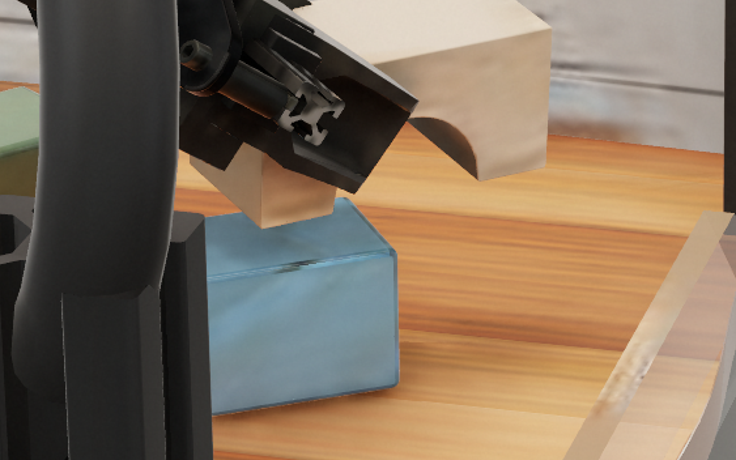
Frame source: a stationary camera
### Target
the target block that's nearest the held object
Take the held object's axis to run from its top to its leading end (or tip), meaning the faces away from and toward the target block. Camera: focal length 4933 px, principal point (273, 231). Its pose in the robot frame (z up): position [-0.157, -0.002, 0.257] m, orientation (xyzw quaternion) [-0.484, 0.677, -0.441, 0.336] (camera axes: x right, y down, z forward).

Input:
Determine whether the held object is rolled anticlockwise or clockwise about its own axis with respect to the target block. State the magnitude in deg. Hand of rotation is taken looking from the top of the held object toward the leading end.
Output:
Anticlockwise, 9.8 degrees
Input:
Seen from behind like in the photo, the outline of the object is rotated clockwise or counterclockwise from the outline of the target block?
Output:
counterclockwise
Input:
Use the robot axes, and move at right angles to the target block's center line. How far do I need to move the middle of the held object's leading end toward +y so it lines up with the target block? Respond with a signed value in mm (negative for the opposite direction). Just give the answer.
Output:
30
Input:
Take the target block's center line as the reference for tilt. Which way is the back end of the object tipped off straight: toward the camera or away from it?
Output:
The back end is tipped toward the camera.
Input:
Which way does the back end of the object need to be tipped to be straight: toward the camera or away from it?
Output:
The back end needs to be tipped away from the camera.
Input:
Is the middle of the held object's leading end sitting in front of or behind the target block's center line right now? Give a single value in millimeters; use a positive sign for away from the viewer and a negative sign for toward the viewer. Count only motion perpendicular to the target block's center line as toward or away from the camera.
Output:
9
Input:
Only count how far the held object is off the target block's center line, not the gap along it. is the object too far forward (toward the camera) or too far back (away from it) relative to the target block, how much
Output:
too far back, 9 mm
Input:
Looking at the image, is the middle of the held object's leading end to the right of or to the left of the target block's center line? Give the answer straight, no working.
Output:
Right
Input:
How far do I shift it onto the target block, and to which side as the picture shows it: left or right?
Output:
28 mm to the left
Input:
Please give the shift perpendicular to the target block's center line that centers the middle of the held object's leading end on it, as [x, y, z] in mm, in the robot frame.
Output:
[-0.3, 29.6, 0.0]
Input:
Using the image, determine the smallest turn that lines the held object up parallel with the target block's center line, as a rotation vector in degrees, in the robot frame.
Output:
[-1, 5, 0]
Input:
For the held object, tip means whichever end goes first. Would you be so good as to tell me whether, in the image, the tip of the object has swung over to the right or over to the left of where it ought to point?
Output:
It has swung 2.8° over to the left.
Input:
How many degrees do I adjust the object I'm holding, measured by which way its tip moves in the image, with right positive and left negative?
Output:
2.8°
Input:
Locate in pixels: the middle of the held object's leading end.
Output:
(368, 167)
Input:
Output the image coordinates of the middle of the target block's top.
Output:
(220, 243)
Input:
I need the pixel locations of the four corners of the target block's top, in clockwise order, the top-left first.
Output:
(43, 238), (349, 193), (400, 249), (85, 296)
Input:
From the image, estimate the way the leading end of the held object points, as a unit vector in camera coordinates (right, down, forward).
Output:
[-0.02, 0.89, 0.45]
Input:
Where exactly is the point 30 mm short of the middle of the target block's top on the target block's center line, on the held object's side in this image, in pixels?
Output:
(215, 94)
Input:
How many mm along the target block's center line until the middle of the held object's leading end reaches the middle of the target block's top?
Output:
11 mm
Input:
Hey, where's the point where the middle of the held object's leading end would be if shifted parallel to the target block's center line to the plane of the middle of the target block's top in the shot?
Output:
(369, 221)
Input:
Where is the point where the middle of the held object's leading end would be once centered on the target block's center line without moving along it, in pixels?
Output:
(218, 189)
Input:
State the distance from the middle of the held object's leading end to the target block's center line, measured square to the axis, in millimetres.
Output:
30 mm
